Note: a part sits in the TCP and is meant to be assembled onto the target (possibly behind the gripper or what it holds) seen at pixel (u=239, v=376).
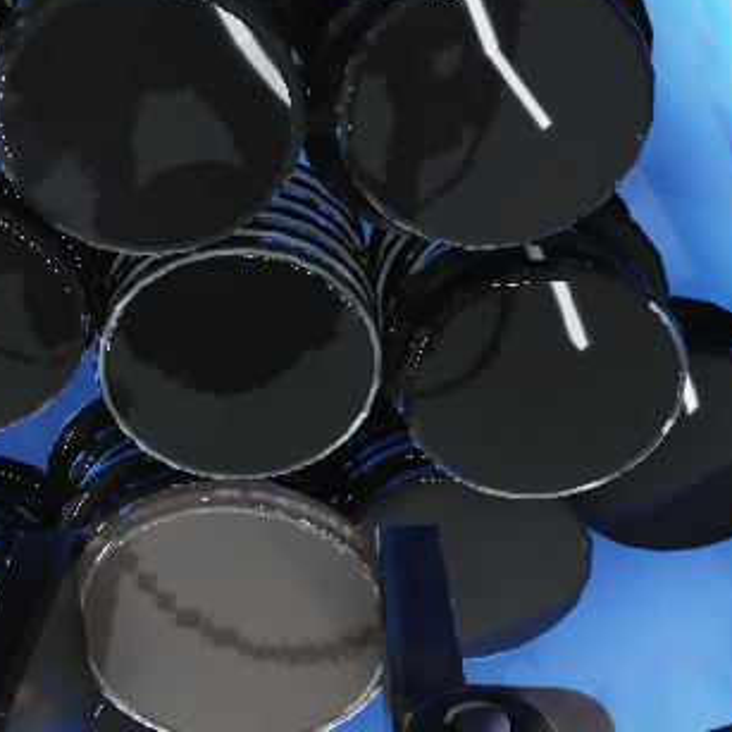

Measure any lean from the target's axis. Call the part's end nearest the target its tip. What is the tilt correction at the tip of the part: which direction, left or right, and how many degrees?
Left, 4°
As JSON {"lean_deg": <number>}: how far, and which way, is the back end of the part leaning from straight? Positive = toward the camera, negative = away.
{"lean_deg": 2}
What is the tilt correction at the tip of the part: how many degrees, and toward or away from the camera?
2° toward the camera
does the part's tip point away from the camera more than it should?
yes
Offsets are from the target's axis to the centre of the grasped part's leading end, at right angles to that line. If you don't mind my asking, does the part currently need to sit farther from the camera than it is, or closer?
closer
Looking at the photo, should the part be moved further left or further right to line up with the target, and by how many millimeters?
Further right, 1.1 mm
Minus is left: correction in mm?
1.1 mm
